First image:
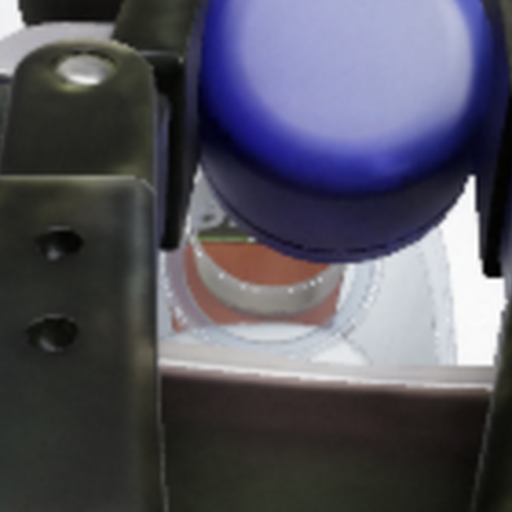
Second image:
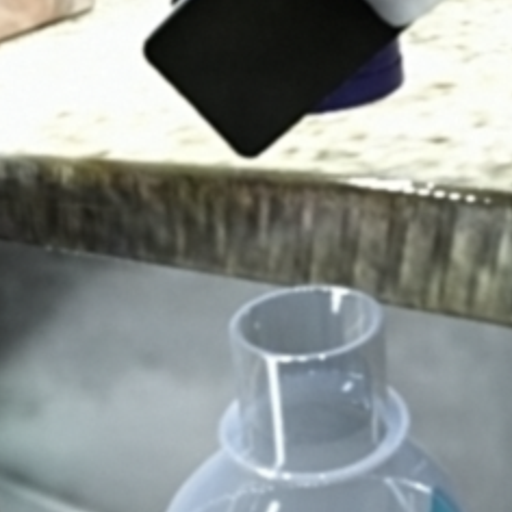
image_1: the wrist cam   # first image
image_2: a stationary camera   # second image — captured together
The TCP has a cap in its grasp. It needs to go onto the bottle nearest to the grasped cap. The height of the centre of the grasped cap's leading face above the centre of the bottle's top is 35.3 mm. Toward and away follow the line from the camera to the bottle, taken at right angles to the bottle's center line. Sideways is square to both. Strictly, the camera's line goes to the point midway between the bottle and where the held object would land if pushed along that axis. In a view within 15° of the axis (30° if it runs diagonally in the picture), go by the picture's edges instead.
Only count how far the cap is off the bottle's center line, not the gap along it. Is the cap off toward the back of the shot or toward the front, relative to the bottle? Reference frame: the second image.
Toward the back

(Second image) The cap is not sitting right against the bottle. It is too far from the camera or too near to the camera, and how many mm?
Too far from the camera, by 6.4 mm.

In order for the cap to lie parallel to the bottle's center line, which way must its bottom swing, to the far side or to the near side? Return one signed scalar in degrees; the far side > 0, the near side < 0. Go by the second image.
-1
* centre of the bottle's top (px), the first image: x=273, y=211
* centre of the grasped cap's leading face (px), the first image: x=337, y=132
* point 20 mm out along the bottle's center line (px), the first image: x=277, y=152
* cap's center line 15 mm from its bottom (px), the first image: x=342, y=74
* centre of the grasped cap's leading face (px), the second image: x=303, y=88
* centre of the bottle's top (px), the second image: x=306, y=321
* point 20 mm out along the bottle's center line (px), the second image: x=294, y=201
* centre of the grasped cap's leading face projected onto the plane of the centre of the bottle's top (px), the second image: x=328, y=300
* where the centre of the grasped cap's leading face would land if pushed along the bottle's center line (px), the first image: x=319, y=240
